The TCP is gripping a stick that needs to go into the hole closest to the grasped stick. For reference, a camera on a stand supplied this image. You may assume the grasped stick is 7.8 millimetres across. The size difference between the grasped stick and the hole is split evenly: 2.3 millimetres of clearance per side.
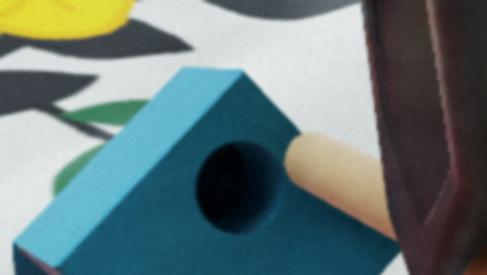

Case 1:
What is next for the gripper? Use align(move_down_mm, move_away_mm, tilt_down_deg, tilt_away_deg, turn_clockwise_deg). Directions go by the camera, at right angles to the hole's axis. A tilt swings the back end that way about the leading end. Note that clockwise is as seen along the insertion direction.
align(5.7, -7.9, -6, 0, 0)
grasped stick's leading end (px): (310, 159)
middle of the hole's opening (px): (241, 188)
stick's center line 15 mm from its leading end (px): (353, 181)
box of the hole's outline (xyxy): [195, 141, 285, 234]
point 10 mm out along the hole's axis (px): (268, 195)
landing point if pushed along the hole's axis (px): (305, 158)
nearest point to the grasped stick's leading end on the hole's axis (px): (245, 189)
